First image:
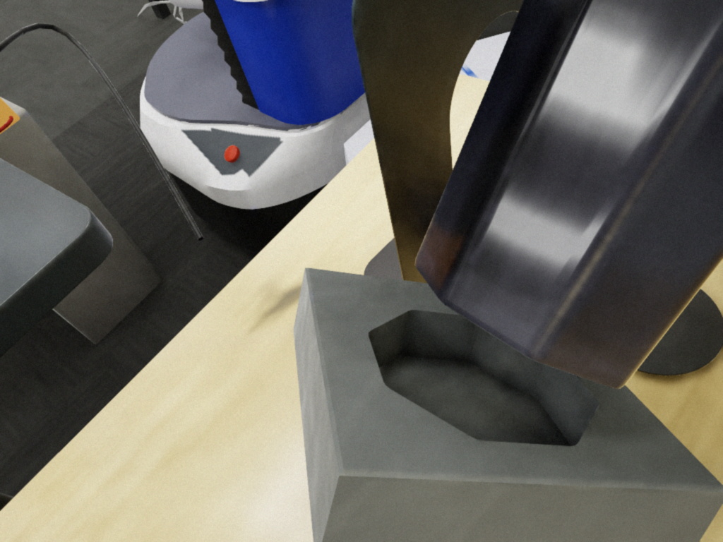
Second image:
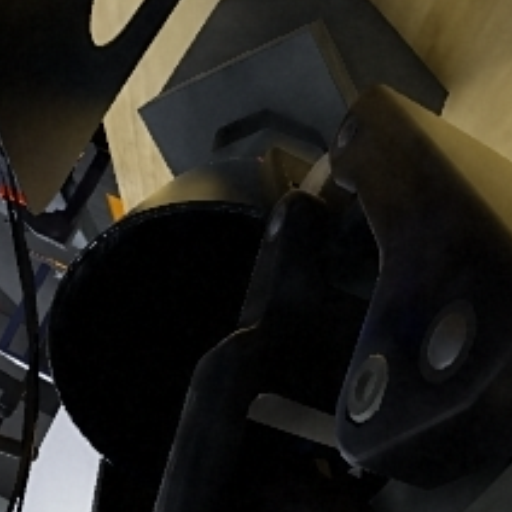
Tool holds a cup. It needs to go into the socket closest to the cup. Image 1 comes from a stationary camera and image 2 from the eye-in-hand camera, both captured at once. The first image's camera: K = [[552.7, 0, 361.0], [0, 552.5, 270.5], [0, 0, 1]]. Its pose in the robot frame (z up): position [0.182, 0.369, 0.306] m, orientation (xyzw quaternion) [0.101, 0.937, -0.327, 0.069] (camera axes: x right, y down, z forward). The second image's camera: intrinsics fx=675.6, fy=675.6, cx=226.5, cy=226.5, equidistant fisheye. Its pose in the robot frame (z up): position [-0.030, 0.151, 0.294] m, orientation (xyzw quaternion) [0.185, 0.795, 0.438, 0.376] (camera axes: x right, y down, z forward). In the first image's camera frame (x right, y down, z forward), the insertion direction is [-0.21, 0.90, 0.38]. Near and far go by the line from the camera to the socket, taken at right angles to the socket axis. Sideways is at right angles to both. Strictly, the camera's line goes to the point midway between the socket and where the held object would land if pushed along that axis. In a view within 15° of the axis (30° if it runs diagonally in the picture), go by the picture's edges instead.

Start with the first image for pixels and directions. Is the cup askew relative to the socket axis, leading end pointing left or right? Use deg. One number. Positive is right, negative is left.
-9.4
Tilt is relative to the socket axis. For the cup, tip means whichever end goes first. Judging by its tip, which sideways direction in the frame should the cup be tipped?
Right
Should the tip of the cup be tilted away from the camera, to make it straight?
Yes
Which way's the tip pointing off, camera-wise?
Toward the camera.
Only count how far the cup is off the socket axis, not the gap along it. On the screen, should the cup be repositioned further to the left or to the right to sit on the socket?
It should be repositioned further to the left.
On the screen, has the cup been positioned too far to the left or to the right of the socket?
It has been positioned too far to the right.
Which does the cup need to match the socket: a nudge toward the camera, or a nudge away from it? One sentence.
It needs a nudge away from the camera.
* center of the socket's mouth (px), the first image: [480, 367]
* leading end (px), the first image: [518, 318]
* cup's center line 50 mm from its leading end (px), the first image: [634, 119]
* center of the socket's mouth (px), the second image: [271, 178]
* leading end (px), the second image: [271, 198]
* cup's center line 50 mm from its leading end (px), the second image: [257, 244]
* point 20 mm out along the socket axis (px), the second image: [257, 198]
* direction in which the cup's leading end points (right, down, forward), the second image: [0.15, -0.33, 0.93]
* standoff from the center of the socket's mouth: 16.2 mm
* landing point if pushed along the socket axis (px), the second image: [281, 182]
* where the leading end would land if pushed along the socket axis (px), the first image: [497, 375]
